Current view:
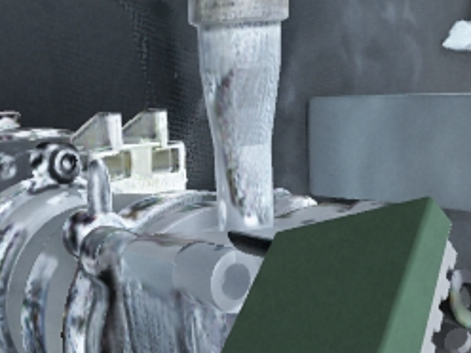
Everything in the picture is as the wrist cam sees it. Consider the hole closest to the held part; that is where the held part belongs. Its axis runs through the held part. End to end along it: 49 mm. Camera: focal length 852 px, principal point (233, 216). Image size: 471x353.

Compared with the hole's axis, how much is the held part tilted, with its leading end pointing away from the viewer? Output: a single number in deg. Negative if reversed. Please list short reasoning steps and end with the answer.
If it were straight, the held part would be seen about 41° from end-on
It's seen about 34° from end-on
Its rear end leans 41 - 34 = 7° toward the viewer, so its leading end points away from the viewer
Answer: +7
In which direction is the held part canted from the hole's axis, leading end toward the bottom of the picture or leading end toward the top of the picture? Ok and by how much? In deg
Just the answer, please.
2 degrees up
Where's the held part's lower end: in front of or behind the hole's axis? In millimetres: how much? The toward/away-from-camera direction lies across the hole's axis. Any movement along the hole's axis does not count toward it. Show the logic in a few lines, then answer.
Leading end at (237, 241), hole at (236, 281)
Gap along the axis ≈ 8.6 mm
Pushed straight in, it lands at (204, 235)
Its miss has a component of 40.8 px toward the viewer
Scale that way ≈ 4.37 px/mm
Offset = 40.8 / 4.37 = 9.3 mm
Answer: 9.3 mm in front
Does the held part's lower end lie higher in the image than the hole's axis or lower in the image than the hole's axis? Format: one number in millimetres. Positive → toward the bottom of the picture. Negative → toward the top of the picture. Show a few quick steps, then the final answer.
Leading end at (237, 241), hole at (236, 281)
Gap along the axis ≈ 8.6 mm
Pushed straight in, it lands at (204, 235)
Its miss has a component of 38.6 px toward the top of the picture
Scale that way ≈ 5.76 px/mm
Offset = 38.6 / 5.76 = 6.7 mm
Answer: -6.7
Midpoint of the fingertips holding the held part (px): (391, 295)
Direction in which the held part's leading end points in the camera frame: [-0.55, -0.11, 0.83]
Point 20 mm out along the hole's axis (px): (318, 300)
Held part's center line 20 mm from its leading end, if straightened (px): (327, 257)
